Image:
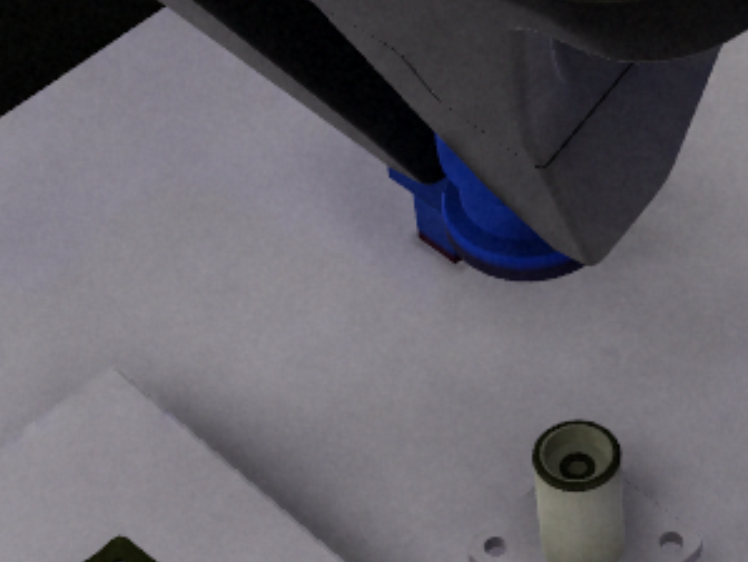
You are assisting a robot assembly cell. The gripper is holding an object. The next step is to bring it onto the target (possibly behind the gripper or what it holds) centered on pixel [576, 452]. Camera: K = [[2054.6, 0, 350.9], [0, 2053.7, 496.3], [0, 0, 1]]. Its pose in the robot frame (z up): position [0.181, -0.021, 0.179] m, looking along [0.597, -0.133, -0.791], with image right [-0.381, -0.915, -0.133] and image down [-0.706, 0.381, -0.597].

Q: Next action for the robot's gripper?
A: Tilt the object's rear end 2° away from the viewer, pivoting on its leading end. Shift the object 2.1 mm to the right and 1.0 mm toward the viewer. Then guide it straight on.
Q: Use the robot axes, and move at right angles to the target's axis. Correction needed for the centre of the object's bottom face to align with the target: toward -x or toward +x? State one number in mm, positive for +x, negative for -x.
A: -1.8
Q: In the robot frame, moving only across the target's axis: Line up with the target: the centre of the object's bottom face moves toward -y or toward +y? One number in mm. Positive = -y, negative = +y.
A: +1.6
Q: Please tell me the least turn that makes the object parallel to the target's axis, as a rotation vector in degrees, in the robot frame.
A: [2, 1, 0]
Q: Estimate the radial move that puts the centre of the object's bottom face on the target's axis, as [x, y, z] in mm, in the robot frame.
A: [-1.8, -1.6, 0.0]
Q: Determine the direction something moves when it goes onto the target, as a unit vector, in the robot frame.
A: [0.00, 0.00, -1.00]
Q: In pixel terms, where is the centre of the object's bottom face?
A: (532, 221)
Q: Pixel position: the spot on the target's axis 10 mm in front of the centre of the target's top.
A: (571, 385)
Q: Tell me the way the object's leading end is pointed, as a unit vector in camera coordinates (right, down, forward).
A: [0.16, 0.56, 0.81]
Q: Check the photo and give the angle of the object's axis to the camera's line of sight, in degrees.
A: 42°
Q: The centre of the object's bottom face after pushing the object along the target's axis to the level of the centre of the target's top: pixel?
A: (553, 446)
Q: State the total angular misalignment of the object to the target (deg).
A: 3°
